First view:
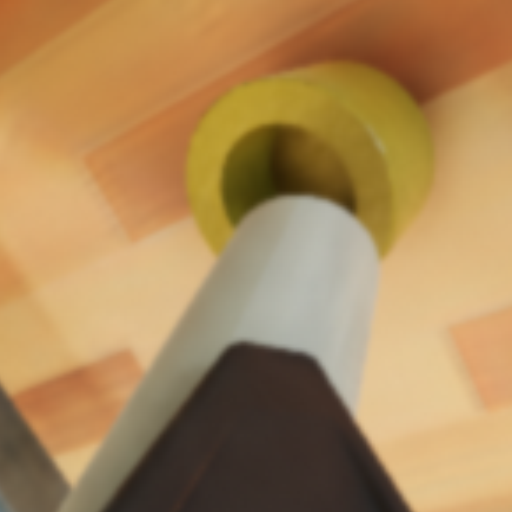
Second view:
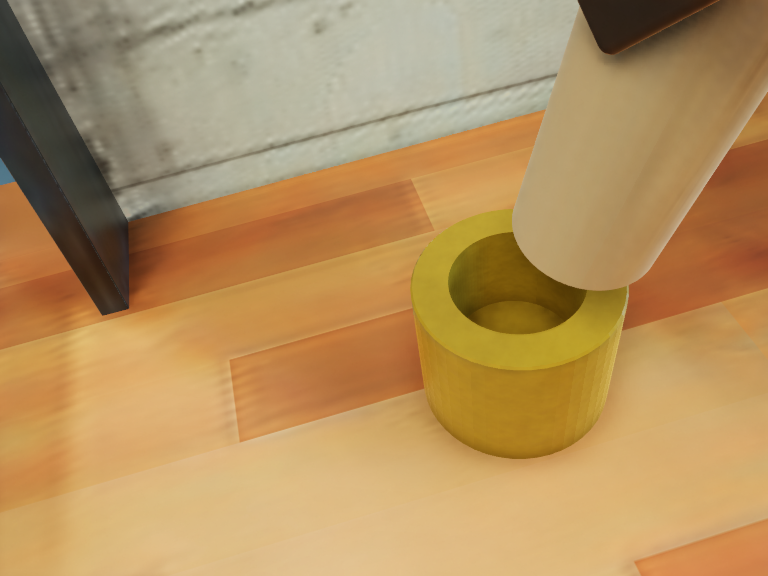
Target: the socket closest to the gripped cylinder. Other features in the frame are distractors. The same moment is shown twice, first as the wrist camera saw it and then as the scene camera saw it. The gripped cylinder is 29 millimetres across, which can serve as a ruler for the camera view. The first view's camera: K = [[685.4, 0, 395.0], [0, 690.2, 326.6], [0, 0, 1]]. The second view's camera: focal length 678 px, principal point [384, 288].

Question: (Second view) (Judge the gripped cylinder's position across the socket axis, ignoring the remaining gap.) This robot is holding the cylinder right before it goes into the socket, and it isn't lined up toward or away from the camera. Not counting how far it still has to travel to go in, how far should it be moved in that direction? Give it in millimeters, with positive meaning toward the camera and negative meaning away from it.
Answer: -6.3 mm

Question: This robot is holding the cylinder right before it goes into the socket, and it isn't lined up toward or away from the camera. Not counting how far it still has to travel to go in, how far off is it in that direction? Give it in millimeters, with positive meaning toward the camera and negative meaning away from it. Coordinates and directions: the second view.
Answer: +6.3 mm

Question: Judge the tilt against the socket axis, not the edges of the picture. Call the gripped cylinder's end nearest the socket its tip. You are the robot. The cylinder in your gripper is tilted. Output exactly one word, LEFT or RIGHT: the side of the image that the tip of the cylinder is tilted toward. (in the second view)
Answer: LEFT

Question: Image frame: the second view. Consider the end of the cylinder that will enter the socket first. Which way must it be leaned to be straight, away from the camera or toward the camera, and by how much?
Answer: Toward the camera, 6°

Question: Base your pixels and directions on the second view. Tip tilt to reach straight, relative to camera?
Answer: 6° toward the camera.

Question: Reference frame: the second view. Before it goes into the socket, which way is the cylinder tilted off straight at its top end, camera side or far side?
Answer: Camera side

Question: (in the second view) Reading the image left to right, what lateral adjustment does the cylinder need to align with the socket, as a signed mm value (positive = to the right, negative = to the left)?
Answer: -13.3 mm
